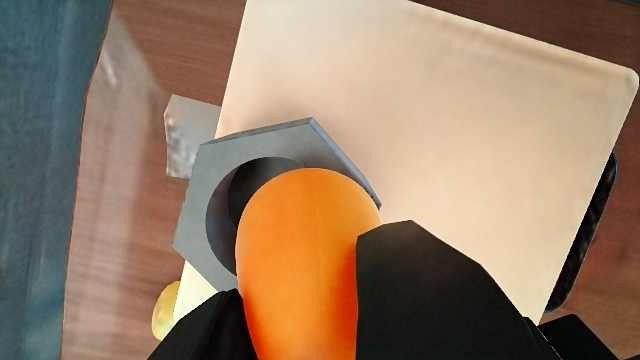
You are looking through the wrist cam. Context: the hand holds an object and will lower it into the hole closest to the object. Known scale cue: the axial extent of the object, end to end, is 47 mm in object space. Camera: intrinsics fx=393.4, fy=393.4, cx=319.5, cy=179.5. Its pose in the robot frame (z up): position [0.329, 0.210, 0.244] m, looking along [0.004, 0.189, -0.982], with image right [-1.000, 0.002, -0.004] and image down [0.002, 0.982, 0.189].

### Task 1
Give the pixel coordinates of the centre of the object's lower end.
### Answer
(311, 232)

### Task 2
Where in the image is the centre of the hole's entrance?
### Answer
(275, 225)

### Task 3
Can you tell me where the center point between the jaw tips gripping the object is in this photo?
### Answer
(316, 303)

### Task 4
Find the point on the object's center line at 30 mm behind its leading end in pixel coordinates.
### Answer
(319, 318)

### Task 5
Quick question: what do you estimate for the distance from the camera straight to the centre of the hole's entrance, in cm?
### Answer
10.8 cm

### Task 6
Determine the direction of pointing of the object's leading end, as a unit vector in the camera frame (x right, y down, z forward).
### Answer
[-0.07, -0.42, 0.91]

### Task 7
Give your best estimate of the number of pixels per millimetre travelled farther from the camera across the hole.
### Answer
3.5

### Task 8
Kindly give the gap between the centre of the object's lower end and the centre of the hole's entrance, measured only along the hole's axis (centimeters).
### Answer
0.56 cm

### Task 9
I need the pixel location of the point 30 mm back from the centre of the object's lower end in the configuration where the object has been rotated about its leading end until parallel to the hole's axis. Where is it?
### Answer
(307, 284)

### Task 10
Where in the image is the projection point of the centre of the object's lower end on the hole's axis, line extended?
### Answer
(272, 232)

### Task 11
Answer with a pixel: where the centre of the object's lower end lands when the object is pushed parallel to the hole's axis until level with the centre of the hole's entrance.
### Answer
(312, 225)

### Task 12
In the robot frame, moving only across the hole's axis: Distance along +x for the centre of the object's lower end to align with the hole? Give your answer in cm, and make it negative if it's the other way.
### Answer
1.00

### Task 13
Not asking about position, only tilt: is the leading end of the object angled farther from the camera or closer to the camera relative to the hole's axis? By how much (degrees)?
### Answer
closer, 13°

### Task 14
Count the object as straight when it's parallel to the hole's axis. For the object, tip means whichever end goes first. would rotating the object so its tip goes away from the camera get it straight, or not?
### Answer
yes

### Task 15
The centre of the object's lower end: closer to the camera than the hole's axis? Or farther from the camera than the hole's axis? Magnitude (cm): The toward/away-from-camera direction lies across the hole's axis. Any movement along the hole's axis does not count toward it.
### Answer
closer, 0.24 cm

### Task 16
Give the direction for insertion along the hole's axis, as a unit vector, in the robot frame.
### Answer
[0.00, 0.00, -1.00]

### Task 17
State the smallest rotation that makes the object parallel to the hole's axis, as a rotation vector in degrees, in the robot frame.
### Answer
[14, 4, 0]

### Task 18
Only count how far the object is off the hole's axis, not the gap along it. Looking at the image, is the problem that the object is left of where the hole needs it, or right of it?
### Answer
It's right of it.

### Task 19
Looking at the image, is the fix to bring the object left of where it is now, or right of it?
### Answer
The fix is to bring it left.

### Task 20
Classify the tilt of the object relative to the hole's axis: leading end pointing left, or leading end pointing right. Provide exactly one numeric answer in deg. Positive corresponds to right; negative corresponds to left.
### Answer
-7

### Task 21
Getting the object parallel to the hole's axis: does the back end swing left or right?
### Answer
left

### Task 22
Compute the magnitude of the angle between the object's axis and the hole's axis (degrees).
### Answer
15°
